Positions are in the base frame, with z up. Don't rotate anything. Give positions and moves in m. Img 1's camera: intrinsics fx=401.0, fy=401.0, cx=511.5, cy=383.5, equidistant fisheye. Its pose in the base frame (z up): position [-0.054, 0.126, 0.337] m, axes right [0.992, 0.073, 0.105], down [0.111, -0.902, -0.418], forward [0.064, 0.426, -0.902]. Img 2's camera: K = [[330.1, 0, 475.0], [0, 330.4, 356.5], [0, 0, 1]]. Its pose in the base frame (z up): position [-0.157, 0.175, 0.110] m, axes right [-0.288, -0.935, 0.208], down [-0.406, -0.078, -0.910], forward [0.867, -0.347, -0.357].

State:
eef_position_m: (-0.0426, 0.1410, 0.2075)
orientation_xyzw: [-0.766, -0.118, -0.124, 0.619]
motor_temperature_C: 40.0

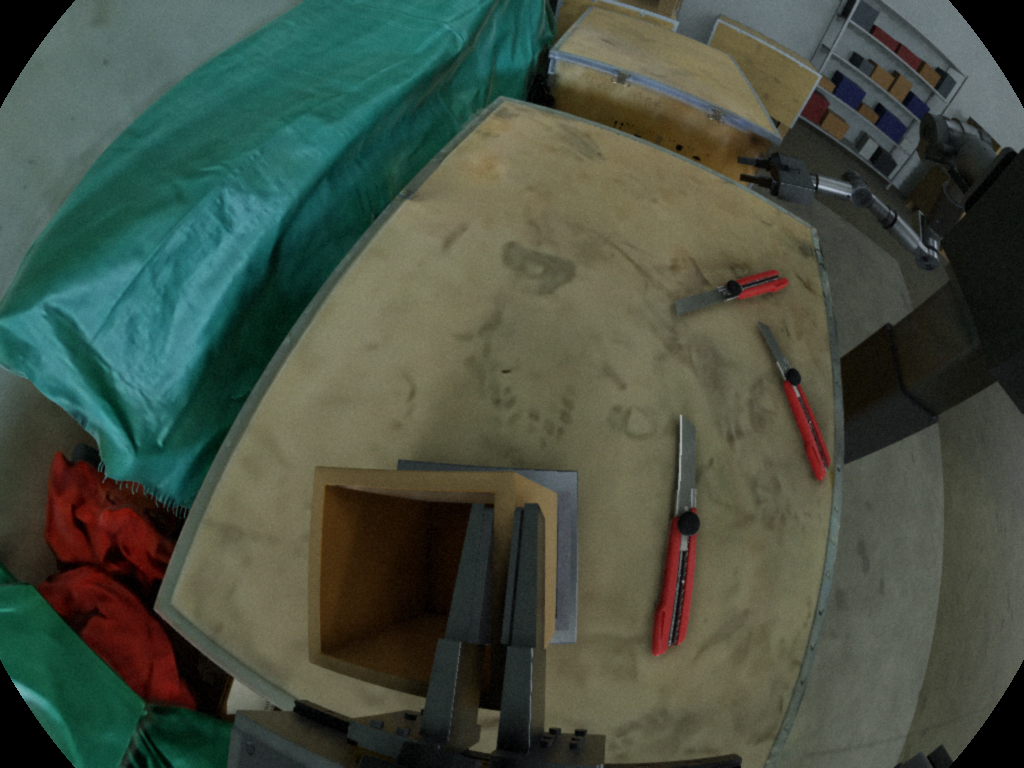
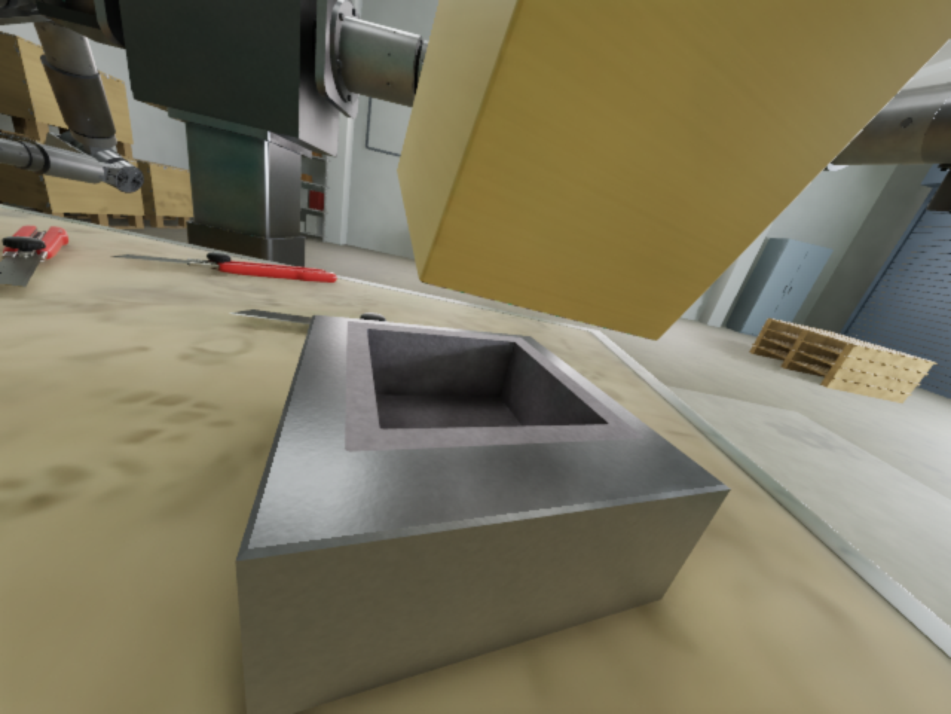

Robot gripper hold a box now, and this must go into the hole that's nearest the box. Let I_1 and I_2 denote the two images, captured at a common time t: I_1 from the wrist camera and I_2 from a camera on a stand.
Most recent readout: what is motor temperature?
40.0 C
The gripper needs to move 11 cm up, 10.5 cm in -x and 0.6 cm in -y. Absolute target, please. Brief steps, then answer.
Now at (-0.0426, 0.1410, 0.2075)
Move by (-0.1050, -0.0060, 0.1100)
x: -0.0426 - 0.1050 = -0.1476
y: 0.1410 - 0.0060 = 0.1350
z: 0.2075 + 0.1100 = 0.3175
Answer: (-0.1476, 0.1350, 0.3175)
